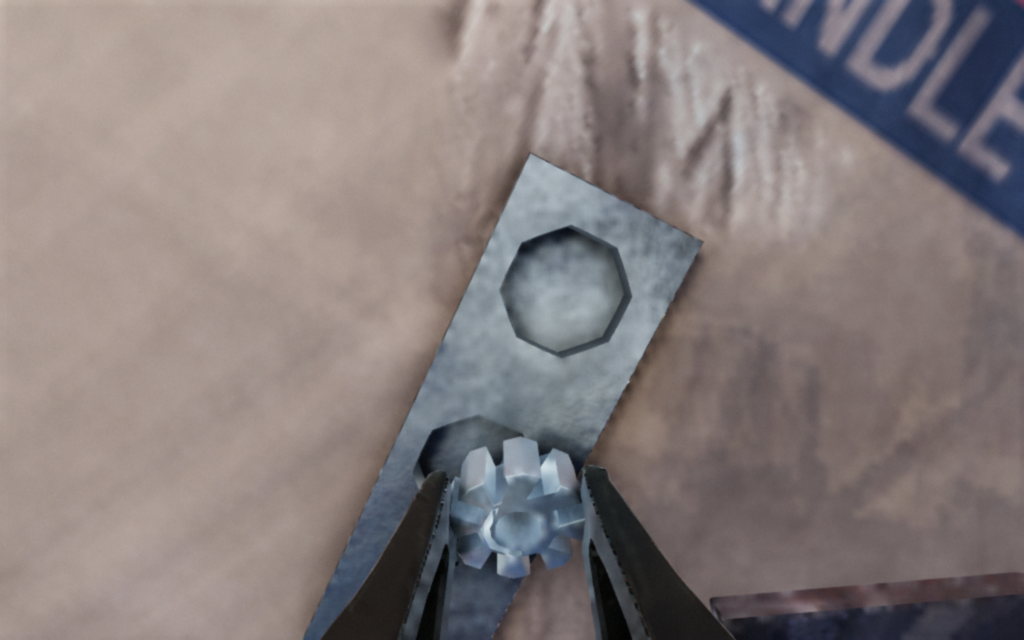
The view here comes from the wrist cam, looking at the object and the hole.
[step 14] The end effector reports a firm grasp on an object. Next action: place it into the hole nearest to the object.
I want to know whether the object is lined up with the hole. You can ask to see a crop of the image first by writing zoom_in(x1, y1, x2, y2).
zoom_in(340, 320, 660, 640)
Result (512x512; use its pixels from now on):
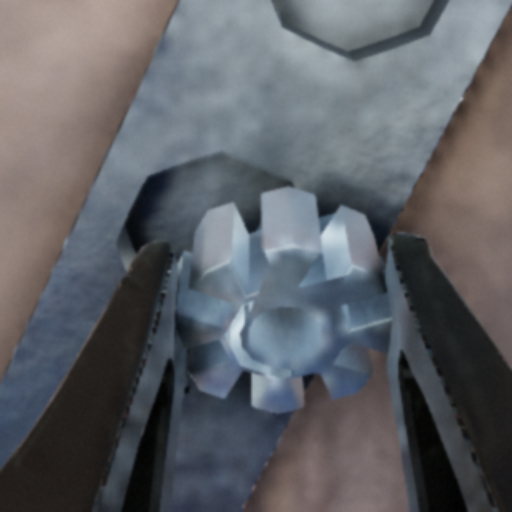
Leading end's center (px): x=281, y=269
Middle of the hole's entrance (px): x=217, y=247
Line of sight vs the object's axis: 45°
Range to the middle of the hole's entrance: 12.0 cm
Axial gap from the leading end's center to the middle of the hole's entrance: 9.4 mm
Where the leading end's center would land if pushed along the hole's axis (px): x=279, y=239
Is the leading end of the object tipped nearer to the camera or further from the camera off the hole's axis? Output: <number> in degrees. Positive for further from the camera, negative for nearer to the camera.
-15
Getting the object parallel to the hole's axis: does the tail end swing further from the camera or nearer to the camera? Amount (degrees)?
15° nearer
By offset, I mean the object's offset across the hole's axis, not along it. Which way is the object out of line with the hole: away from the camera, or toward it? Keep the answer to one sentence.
It is out of line toward the camera.
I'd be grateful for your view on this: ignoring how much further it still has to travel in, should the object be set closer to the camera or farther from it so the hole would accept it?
farther
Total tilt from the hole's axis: 15°
